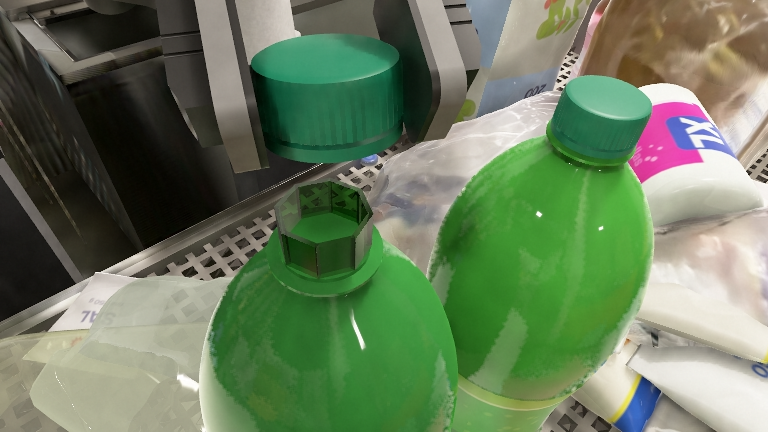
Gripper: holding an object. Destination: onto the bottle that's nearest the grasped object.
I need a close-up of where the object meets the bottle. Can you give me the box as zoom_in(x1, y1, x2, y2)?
zoom_in(200, 10, 490, 300)
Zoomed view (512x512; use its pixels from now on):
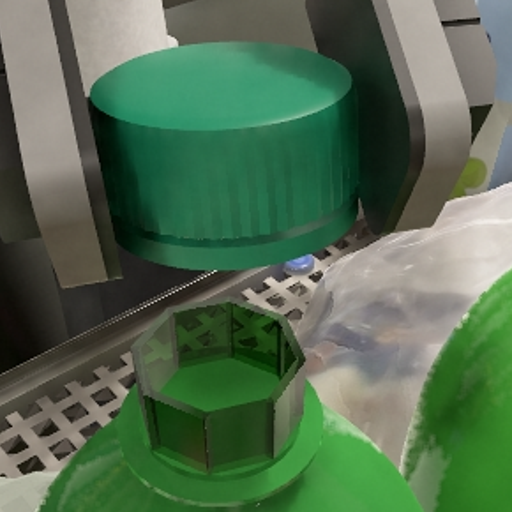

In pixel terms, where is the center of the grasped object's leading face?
(233,207)

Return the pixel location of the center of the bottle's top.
(218,353)

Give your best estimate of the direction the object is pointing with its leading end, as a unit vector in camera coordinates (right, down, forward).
[0.02, 0.80, 0.60]

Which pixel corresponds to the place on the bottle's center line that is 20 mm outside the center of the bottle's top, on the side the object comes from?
(212,245)

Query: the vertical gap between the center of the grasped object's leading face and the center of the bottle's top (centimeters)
2.7

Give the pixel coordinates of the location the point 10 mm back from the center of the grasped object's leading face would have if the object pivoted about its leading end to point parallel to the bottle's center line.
(231,136)

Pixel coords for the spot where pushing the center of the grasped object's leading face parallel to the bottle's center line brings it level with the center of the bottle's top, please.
(238,357)

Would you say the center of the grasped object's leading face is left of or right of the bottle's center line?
right

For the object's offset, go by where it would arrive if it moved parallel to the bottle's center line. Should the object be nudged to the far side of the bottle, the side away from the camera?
Yes

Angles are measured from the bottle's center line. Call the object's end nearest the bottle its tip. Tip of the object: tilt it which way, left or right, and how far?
3° to the left

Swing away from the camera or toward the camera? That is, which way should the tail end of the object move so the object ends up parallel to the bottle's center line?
toward

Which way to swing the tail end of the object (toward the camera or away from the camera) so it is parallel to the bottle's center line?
toward

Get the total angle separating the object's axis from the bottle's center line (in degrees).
10
